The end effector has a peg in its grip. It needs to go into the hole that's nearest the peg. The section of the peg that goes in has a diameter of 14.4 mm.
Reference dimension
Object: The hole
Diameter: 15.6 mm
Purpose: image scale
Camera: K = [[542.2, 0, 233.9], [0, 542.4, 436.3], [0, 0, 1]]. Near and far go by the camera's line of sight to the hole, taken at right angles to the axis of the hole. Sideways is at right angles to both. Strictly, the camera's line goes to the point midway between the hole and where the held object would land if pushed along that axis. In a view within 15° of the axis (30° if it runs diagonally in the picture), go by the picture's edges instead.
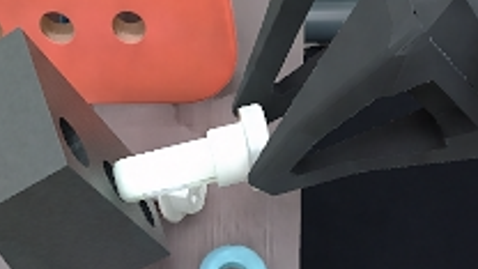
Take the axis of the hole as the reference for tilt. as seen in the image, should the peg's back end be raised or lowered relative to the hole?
it should be raised.
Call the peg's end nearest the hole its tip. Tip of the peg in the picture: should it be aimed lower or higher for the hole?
lower
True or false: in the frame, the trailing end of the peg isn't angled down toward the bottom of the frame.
False
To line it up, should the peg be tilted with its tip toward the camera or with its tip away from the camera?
Tilt it 5.5° with its tip away from the camera.
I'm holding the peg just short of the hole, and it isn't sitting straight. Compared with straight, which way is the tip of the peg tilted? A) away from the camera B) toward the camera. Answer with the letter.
B
